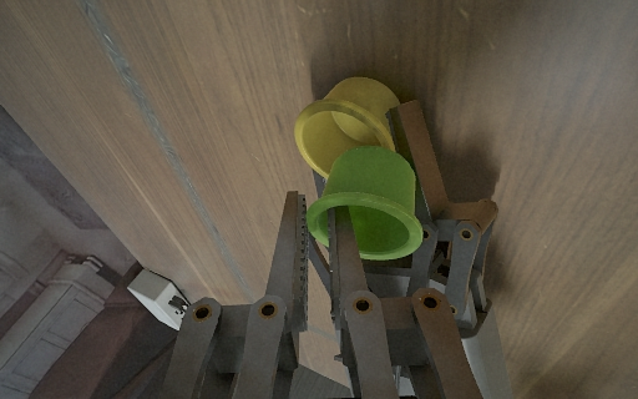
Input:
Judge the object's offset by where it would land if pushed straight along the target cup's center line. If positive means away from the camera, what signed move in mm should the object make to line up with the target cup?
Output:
+6.0 mm

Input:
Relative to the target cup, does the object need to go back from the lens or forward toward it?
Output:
Back from the lens, 6.0 mm.

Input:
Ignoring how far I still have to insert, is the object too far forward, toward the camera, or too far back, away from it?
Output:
It's too far forward.

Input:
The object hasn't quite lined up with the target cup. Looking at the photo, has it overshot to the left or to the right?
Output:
It has overshot to the right.

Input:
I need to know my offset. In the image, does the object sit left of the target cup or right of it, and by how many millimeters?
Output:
Right of it, 19.1 mm

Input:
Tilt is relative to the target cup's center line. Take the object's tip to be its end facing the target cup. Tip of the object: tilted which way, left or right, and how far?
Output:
14° to the left

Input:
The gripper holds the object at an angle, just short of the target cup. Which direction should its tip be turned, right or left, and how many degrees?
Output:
Right, 14 degrees
